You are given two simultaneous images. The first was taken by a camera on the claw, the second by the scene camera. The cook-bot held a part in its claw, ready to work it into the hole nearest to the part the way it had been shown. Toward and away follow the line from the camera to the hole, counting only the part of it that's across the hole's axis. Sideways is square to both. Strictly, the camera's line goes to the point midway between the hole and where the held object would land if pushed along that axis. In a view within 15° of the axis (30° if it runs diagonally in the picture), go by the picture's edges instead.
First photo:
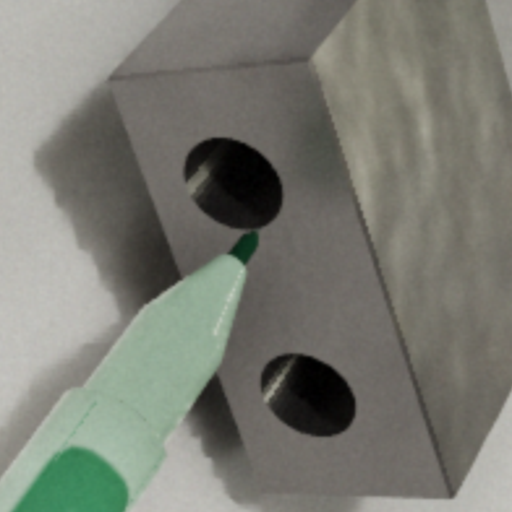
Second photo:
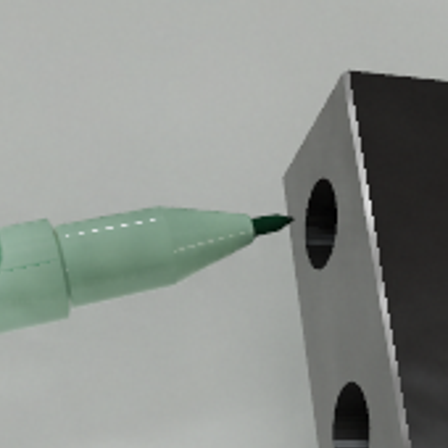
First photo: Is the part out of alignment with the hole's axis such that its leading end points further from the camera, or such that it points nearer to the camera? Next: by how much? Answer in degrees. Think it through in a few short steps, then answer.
If it were straight, the part would be seen about 42° from end-on
It's seen about 57° from end-on
Its back end leans 57 - 42 = 15° further from the camera, so its leading end points nearer to the camera
So: 15 deg nearer
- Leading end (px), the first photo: [260, 226]
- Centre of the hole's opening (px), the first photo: [233, 184]
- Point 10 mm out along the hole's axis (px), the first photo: [186, 242]
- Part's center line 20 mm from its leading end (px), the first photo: [145, 387]
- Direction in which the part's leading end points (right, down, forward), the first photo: [0.52, -0.68, 0.53]
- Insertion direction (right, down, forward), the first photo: [0.44, -0.52, 0.73]
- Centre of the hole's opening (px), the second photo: [320, 223]
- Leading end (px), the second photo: [296, 218]
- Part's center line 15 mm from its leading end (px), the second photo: [156, 248]
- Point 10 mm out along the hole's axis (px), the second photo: [232, 218]
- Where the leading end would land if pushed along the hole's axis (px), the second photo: [336, 221]
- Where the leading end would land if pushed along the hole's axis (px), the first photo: [279, 201]

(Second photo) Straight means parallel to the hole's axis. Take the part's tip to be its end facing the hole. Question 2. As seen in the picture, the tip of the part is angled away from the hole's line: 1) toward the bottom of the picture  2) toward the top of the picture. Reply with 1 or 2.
2

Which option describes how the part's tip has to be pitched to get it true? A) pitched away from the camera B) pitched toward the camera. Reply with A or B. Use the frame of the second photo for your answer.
A

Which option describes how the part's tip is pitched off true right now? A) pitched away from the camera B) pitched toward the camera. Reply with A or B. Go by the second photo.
B
